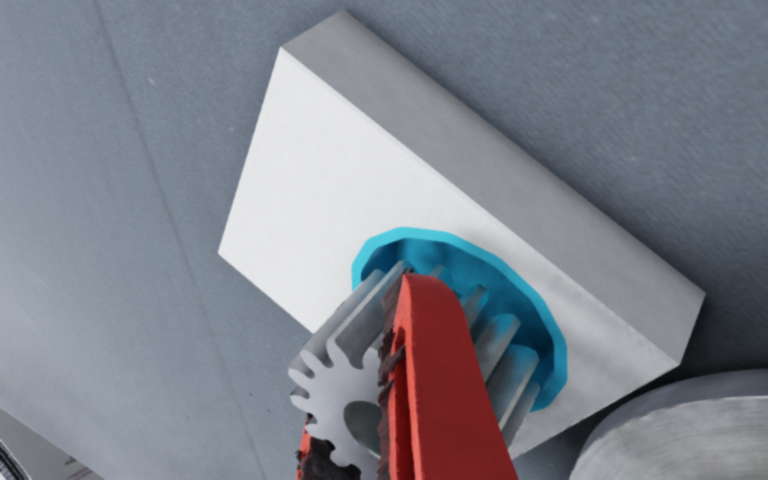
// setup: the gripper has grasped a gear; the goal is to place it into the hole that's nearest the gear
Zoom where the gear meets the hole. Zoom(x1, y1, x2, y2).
zoom(240, 130, 590, 480)
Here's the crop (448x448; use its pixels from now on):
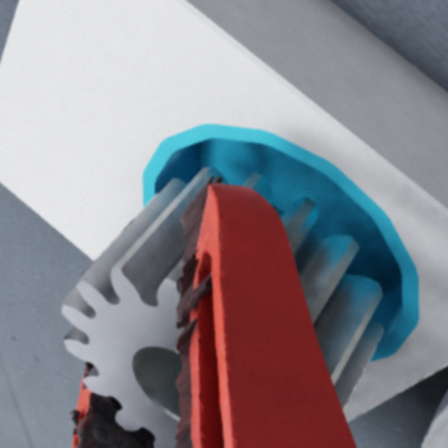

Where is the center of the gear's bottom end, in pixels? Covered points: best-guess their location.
(260, 274)

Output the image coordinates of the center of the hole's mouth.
(269, 253)

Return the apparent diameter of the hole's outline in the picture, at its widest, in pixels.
282 px

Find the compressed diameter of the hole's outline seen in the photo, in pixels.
170 px

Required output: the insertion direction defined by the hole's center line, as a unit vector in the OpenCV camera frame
[0.53, -0.56, 0.63]

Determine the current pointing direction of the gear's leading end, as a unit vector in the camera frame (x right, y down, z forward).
[0.51, -0.53, 0.68]

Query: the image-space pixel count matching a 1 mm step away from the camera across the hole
3.7

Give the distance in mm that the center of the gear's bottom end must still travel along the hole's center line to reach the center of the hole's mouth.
3.2 mm

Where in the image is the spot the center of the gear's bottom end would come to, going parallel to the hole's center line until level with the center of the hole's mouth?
(269, 261)

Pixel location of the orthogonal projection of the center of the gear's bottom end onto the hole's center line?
(260, 266)

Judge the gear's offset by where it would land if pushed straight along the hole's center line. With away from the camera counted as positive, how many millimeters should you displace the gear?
-1.9 mm

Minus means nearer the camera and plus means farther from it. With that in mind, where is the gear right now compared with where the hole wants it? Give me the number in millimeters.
+1.9 mm

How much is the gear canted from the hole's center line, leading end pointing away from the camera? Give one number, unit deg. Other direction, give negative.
3

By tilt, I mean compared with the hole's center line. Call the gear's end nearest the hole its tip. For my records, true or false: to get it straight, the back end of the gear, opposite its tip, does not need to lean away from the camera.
False

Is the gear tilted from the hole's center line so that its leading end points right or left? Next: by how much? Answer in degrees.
0 deg

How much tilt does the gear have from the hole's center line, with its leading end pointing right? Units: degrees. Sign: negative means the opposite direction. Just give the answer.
0
